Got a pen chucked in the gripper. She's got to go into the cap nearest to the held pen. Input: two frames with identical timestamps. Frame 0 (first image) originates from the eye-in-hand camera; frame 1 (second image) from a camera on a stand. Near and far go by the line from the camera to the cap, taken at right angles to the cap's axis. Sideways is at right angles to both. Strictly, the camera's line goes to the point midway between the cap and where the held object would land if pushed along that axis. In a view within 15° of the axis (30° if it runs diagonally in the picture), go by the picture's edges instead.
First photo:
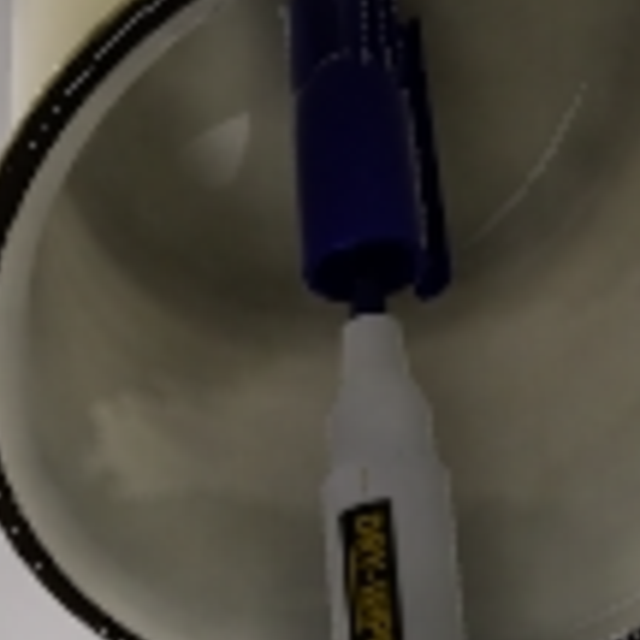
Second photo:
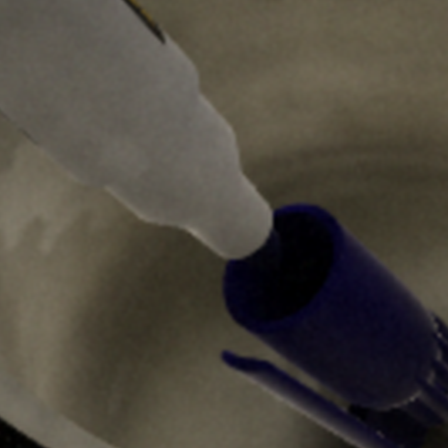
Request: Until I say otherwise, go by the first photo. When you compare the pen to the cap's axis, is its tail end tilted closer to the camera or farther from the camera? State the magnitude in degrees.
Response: closer, 4.1°

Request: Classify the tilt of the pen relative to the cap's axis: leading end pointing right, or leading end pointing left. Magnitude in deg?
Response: right, 0.2°

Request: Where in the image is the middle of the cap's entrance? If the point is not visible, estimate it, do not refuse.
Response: (365, 271)

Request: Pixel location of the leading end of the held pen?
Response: (366, 277)

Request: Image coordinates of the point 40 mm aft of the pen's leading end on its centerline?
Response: (392, 572)

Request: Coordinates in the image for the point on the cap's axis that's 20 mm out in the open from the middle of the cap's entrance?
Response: (379, 419)

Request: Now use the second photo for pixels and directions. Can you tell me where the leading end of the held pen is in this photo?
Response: (276, 262)

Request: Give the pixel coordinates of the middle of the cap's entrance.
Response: (280, 265)

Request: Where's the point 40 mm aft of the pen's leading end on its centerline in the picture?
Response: (51, 40)

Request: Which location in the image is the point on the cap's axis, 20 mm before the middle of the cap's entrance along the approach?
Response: (171, 175)

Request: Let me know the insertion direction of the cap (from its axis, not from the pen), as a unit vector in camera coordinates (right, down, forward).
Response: [0.51, 0.50, 0.70]

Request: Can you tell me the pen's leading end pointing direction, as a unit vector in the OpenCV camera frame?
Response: [0.45, 0.53, 0.72]

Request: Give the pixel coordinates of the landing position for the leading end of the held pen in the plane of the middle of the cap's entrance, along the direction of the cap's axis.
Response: (281, 266)

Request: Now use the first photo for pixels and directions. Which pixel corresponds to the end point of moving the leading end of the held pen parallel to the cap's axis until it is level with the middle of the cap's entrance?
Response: (365, 271)

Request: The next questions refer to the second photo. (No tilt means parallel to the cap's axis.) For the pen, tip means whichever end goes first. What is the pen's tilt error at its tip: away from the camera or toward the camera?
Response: The tip is off by 1.9° away from the camera.

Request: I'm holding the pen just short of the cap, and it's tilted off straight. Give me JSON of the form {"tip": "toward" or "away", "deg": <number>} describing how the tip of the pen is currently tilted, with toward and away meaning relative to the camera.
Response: {"tip": "away", "deg": 1.9}
